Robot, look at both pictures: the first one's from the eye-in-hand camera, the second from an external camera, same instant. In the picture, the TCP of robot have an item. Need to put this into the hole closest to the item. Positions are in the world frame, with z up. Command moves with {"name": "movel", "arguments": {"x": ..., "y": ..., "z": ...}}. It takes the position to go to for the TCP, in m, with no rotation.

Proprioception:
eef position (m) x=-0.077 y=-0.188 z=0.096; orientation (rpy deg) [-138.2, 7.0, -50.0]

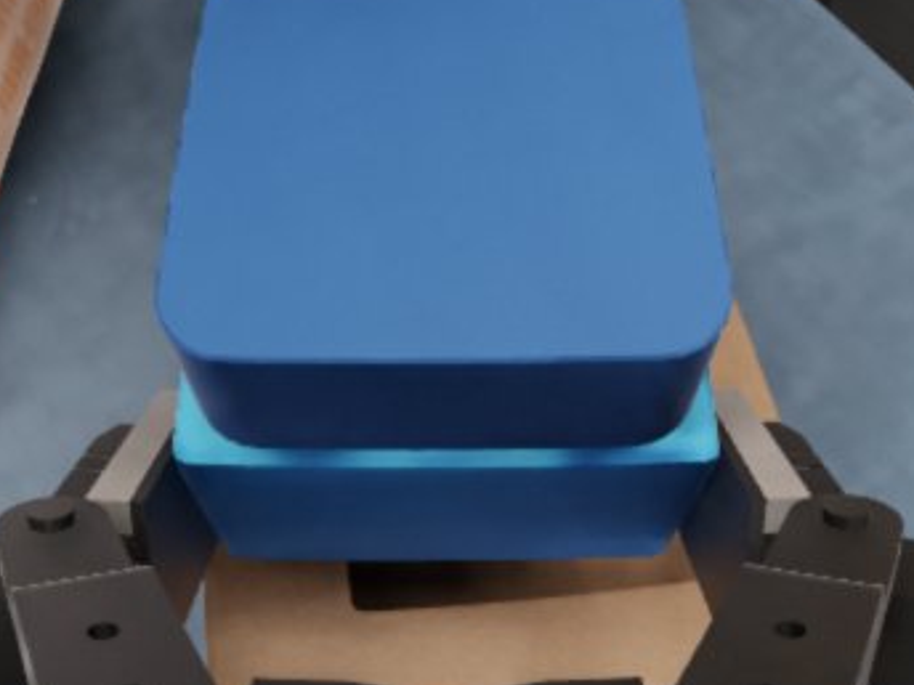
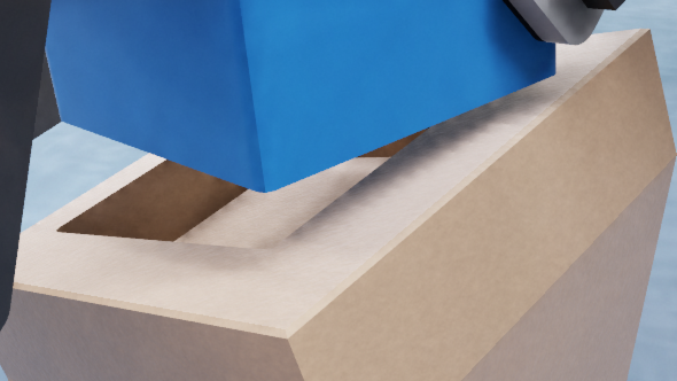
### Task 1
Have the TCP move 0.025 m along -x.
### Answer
{"name": "movel", "arguments": {"x": -0.102, "y": -0.188, "z": 0.096}}
